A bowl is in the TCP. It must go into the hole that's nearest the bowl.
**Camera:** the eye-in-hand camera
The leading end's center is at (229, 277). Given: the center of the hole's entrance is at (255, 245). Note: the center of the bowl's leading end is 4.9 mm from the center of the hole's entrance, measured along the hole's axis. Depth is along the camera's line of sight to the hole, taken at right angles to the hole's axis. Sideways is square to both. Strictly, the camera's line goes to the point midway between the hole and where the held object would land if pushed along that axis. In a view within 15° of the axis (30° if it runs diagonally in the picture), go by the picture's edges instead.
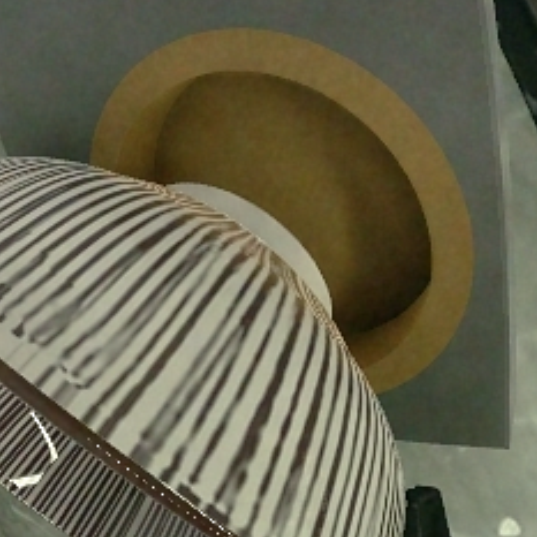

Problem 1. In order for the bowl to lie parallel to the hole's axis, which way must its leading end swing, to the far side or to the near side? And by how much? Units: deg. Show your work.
Leading end at (229, 277)
50 mm back along its center line: (91, 465)
If it were straight, that would be at (91, 447)
The difference has a component of 17.9 px to the far side
At about 2.08 px/mm, that's 17.9 / 2.08 = 8.6 mm
Its rear end leans asin(8.6 / 50) = 10° that way, so its leading end points to the near side
=> 10 degrees to the far side

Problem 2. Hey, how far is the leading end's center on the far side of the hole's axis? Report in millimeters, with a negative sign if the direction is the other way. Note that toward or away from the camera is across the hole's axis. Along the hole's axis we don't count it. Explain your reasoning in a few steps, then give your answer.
Leading end at (229, 277), hole at (255, 245)
Gap along the axis ≈ 4.9 mm
Pushed straight in, it lands at (239, 265)
Its miss has a component of 25.6 px to the far side
Scale that way ≈ 3.37 px/mm
Offset = 25.6 / 3.37 = 7.6 mm
=> +7.6
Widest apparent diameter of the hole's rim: 347 px
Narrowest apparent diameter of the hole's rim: 271 px
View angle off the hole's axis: 41 degrees
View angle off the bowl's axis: 55 degrees
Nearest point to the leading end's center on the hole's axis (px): (245, 257)
